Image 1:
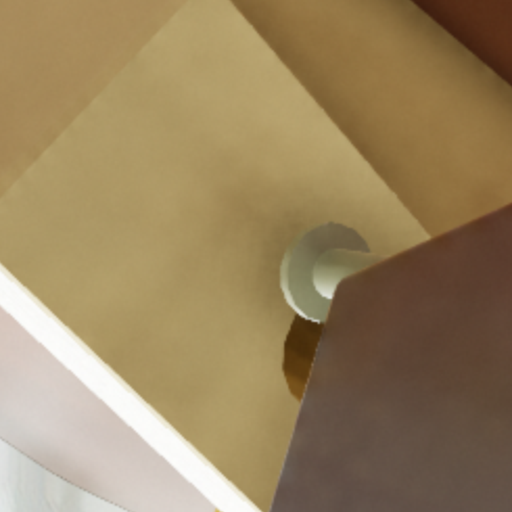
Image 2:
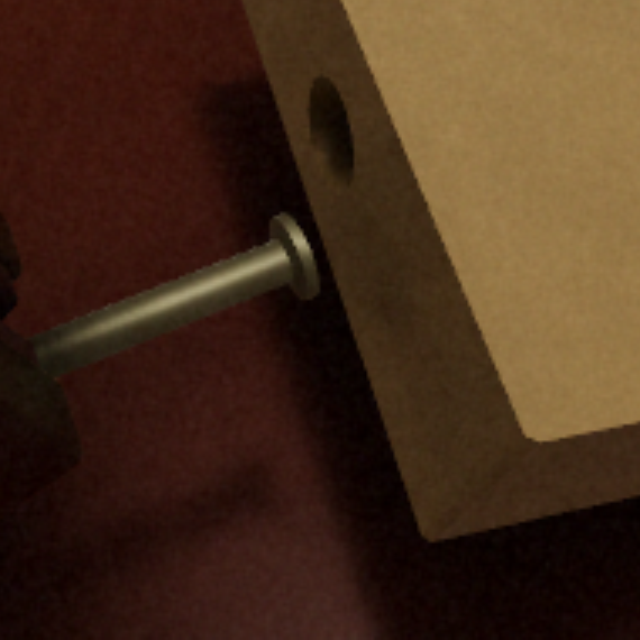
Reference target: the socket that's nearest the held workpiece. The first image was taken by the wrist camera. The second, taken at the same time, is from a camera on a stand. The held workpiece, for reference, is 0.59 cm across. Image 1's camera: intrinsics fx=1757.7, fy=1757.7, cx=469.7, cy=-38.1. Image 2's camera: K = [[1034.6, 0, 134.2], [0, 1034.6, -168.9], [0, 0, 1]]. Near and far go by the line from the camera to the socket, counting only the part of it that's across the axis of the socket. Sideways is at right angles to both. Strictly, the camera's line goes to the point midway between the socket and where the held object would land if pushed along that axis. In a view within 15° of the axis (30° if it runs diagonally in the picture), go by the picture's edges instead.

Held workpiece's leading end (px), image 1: (324, 271)
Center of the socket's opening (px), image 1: (343, 346)
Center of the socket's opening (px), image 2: (329, 133)
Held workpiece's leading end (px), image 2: (299, 254)
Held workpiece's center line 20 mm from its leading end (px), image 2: (38, 359)
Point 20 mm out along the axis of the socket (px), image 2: (80, 167)
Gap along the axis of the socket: 5.0 mm
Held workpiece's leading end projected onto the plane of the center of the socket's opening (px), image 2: (363, 244)
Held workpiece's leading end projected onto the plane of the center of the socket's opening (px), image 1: (282, 250)

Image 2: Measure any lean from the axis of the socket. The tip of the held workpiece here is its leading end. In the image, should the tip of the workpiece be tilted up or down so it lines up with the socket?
down

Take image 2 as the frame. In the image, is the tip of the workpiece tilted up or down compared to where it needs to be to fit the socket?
up

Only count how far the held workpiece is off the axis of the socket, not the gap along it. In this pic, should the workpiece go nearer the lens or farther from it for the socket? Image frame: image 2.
Farther

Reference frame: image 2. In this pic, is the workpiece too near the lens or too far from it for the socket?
Too near

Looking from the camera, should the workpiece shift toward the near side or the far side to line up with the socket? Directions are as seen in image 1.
Far side
